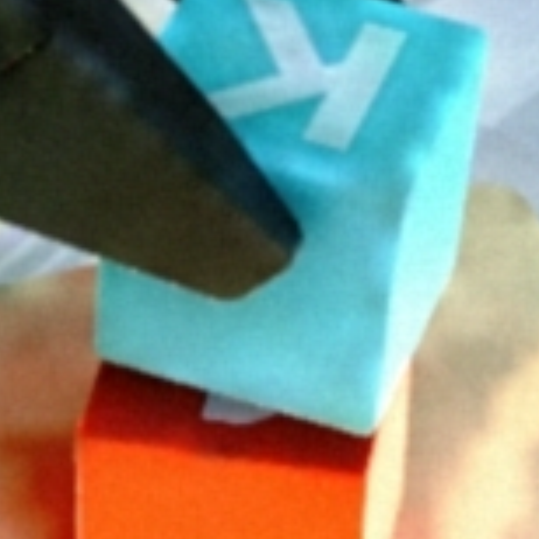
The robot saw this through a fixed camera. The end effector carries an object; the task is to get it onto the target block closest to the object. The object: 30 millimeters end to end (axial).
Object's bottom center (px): x=277, y=309
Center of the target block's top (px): x=249, y=357
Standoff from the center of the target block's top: 4 mm
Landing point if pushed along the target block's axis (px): x=277, y=339

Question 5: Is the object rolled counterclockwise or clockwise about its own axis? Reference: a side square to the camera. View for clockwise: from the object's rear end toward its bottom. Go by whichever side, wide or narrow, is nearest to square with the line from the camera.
Clockwise

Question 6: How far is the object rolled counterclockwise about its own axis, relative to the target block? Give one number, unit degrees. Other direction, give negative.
-8

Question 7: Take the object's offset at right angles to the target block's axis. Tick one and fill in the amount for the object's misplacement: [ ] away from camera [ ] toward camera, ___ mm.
Away from camera, 3 mm

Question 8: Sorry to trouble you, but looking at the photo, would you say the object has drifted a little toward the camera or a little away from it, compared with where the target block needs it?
away

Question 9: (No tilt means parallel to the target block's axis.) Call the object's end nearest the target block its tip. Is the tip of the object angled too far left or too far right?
Too far left

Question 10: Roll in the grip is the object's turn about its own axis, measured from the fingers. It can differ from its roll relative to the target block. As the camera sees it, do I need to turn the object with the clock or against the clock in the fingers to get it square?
with

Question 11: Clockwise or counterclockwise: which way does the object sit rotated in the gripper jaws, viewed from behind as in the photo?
Counterclockwise

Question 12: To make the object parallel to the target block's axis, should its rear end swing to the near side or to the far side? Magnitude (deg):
1° to the far side
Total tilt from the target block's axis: 3°
